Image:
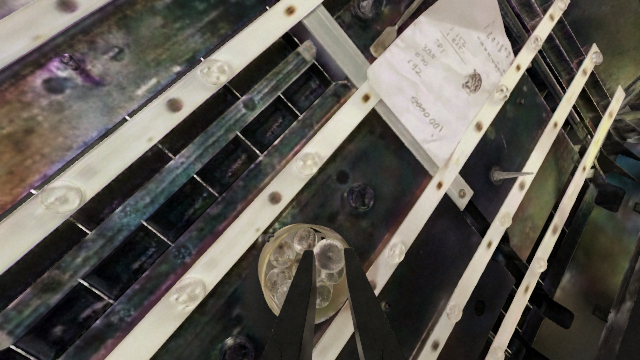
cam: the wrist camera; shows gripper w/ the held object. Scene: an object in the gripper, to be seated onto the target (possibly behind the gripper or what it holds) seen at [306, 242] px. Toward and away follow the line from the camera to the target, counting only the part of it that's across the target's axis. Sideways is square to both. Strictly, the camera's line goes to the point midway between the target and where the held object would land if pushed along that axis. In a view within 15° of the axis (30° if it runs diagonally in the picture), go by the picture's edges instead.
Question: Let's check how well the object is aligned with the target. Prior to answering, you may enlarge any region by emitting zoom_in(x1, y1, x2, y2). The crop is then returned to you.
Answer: zoom_in(280, 220, 380, 320)
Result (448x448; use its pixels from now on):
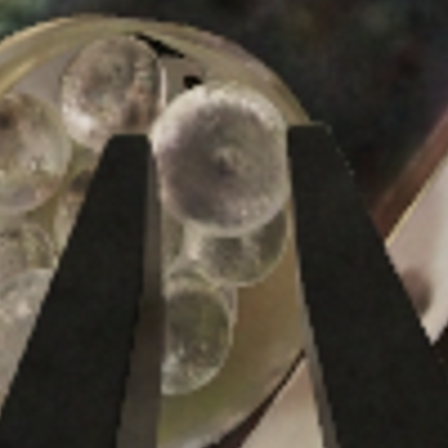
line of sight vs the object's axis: 7°
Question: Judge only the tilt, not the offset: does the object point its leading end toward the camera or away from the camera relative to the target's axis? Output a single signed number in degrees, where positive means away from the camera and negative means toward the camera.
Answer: 24
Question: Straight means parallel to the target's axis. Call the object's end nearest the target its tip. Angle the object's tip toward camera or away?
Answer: toward
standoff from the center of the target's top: 34.7 mm
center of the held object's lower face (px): (223, 157)
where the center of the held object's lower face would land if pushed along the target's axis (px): (122, 99)
